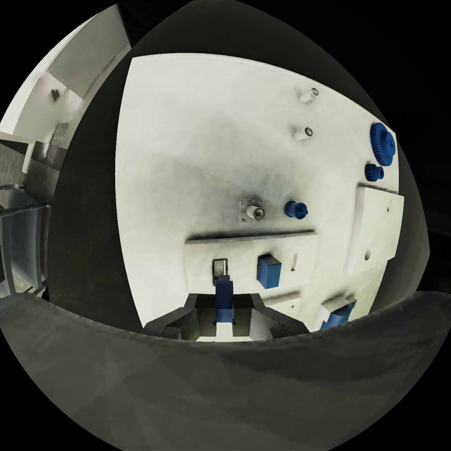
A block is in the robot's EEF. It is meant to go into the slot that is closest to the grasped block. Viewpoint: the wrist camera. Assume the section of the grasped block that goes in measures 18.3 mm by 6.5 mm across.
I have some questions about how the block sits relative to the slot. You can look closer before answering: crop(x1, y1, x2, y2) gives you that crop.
crop(160, 220, 270, 330)
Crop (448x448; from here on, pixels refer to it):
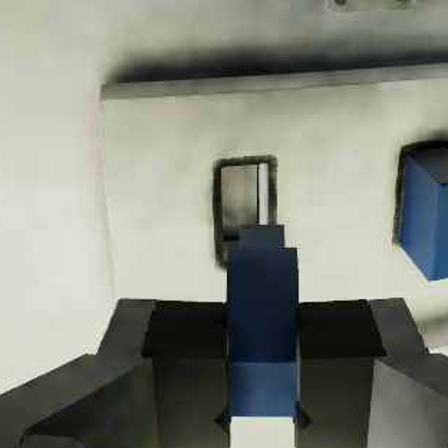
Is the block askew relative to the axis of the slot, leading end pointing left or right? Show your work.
Leading end at (261, 274)
20 mm back along its center line: (262, 358)
If it were straight, that would be at (293, 353)
The difference has a component of 30.5 px left
At about 7.7 px/mm, that's 30.5 / 7.7 = 4.0 mm
Its rear end leans asin(4.0 / 20) = 12° that way, so its leading end points right
Final answer: right
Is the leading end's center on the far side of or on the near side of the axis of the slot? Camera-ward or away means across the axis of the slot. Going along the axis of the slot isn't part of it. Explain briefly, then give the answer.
Leading end at (261, 274), slot at (245, 215)
Gap along the axis ≈ 23.0 mm
Pushed straight in, it lands at (236, 208)
Its miss has a component of 10.1 px to the near side
Scale that way ≈ 4.69 px/mm
Offset = 10.1 / 4.69 = 2.2 mm
Final answer: near side
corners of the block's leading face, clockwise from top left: (240, 224), (284, 224), (281, 320), (240, 320)
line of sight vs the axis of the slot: 30°
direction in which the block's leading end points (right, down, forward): [-0.01, -0.23, 0.97]
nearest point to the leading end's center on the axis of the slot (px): (272, 282)
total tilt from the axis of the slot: 12°
